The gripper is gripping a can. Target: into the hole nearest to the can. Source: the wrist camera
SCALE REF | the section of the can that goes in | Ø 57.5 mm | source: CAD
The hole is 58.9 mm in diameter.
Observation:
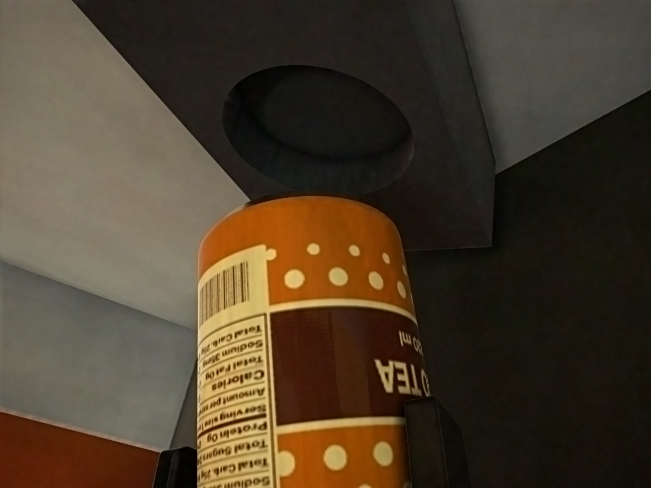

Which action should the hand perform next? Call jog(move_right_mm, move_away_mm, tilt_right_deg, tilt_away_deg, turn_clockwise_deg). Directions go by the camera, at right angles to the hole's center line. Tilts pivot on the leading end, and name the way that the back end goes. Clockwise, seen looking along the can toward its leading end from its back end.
jog(-1.6, -7.6, -17, 1, 0)
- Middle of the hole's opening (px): (316, 140)
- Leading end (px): (299, 234)
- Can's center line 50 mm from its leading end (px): (315, 408)
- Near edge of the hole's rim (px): (333, 69)
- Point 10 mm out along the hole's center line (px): (310, 166)
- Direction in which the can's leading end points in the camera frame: [-0.11, -0.88, 0.46]
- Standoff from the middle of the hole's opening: 29.0 mm
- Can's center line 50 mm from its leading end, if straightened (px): (257, 405)
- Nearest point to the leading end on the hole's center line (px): (296, 220)
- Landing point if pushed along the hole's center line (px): (318, 156)
